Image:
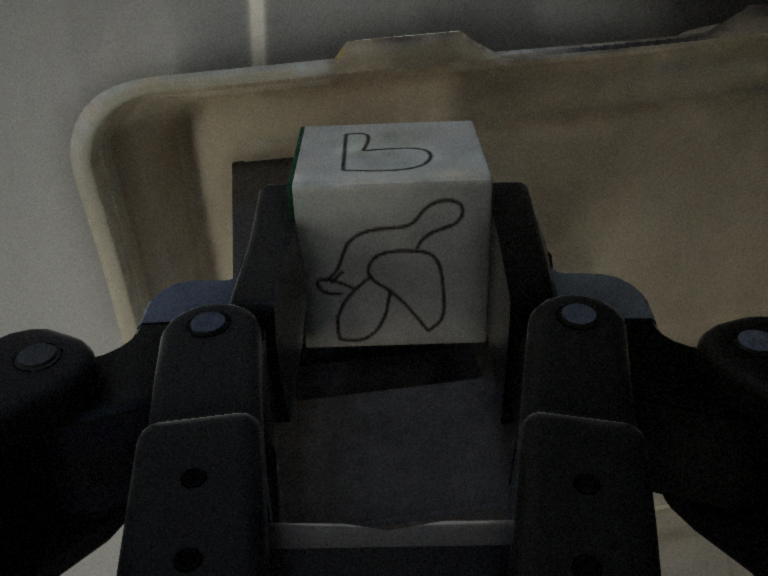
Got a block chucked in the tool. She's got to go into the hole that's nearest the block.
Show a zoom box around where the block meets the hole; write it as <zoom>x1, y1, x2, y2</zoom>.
<zoom>190, 50, 610, 470</zoom>
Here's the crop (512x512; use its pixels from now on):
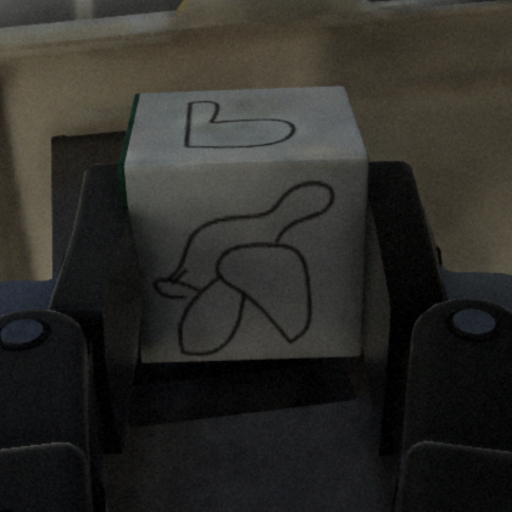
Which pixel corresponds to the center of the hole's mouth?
(228, 348)
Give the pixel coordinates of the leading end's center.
(246, 308)
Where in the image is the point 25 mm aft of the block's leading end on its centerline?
(240, 153)
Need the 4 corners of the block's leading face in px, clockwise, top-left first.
(149, 267), (343, 261), (362, 358), (133, 365)
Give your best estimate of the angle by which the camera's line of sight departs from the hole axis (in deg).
52 degrees
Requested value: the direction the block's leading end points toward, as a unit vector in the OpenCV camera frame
[0.04, 0.87, 0.49]
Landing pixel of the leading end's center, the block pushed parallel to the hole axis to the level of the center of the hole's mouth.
(247, 341)
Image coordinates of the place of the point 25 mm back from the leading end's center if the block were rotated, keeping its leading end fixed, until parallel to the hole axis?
(242, 160)
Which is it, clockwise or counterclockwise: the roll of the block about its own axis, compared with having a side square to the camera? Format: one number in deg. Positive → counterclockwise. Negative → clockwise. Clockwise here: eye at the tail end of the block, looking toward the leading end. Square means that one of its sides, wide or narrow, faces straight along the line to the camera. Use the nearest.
-1
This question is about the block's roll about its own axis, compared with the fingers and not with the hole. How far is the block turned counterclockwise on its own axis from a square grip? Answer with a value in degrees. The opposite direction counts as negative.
1
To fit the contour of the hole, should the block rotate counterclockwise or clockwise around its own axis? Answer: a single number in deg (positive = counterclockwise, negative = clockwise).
9
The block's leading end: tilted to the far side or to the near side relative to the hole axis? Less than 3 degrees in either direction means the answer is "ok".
near side
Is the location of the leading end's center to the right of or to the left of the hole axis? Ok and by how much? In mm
right, 3.0 mm
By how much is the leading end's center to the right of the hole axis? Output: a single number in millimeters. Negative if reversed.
3.0
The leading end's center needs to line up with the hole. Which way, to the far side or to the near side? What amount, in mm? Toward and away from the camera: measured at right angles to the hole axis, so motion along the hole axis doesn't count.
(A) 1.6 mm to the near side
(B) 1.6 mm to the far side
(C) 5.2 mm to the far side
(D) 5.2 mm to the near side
A
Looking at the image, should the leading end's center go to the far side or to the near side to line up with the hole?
near side
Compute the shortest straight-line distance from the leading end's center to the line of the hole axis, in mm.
3.4 mm
